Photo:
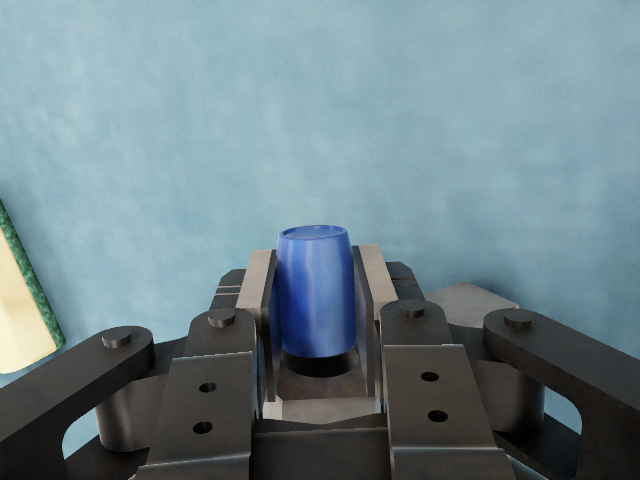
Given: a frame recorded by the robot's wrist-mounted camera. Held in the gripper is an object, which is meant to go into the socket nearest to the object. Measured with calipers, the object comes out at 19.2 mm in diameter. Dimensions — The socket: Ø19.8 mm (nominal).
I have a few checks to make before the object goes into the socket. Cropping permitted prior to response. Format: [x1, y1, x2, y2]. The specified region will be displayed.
[190, 200, 420, 430]
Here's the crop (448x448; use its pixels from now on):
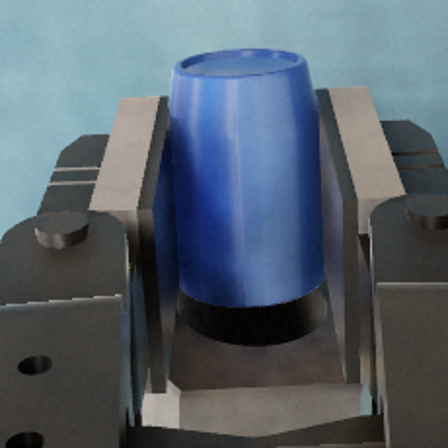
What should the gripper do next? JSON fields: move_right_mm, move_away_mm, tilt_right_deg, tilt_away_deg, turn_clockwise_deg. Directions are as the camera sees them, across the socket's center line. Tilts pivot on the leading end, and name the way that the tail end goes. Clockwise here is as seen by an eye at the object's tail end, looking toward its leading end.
{"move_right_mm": 0.2, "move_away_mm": 0.3, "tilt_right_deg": 5, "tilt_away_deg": -8, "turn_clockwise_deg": 0}
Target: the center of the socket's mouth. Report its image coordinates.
[252, 304]
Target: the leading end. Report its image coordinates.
[251, 278]
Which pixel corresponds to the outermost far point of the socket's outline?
[253, 266]
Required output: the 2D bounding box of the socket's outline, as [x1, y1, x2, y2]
[176, 266, 326, 346]
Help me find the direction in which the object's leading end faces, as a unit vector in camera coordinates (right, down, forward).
[0.05, 0.97, 0.22]
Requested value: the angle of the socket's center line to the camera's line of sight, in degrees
59
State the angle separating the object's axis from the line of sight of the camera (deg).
68
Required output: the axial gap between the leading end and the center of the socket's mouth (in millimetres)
4
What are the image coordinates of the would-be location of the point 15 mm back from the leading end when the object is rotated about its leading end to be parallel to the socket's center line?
[255, 173]
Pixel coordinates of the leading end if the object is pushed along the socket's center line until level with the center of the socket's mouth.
[250, 305]
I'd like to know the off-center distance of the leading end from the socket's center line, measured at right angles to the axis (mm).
0
